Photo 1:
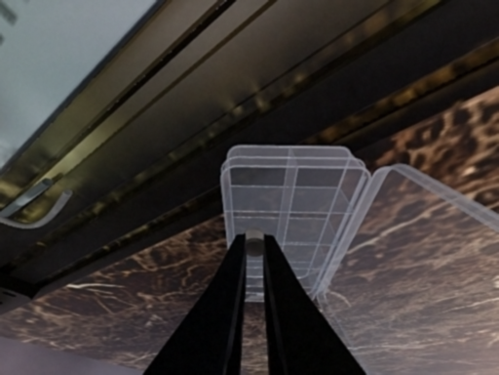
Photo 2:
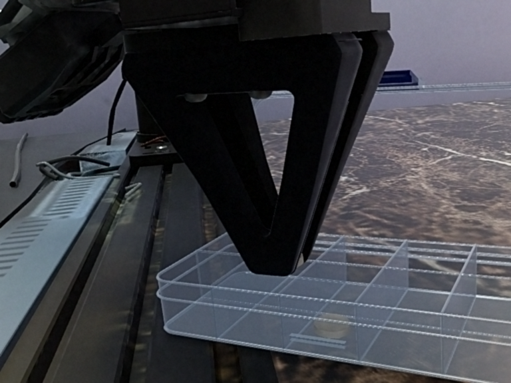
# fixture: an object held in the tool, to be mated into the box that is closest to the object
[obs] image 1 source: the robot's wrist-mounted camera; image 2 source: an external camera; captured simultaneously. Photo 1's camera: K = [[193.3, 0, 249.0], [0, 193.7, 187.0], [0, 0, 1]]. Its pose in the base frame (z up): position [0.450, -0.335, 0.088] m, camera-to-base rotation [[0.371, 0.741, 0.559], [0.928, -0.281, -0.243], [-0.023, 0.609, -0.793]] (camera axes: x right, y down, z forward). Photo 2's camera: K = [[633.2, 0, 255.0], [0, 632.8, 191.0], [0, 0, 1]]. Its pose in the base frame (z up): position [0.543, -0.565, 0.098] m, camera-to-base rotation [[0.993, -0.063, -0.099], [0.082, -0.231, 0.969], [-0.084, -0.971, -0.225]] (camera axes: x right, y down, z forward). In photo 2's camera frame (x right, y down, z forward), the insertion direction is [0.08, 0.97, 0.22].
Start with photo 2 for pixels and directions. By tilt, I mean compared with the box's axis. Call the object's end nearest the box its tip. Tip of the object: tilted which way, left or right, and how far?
4° to the right
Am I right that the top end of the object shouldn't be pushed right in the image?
No
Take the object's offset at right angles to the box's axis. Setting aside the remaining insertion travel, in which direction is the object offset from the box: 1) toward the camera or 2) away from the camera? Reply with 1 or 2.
1
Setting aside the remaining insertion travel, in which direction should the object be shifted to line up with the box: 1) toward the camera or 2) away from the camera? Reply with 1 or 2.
2
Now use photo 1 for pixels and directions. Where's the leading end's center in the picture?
(254, 243)
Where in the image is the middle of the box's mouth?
(256, 228)
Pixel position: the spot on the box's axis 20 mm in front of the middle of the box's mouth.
(256, 264)
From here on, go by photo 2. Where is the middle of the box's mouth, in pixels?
(265, 273)
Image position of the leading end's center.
(286, 267)
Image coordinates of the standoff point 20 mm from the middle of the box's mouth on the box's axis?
(260, 216)
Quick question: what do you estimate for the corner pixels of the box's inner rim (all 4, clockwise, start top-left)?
(212, 285), (253, 256), (314, 261), (278, 293)
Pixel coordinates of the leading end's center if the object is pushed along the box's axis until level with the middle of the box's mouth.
(286, 275)
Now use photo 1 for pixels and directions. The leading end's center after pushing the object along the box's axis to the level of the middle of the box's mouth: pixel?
(254, 239)
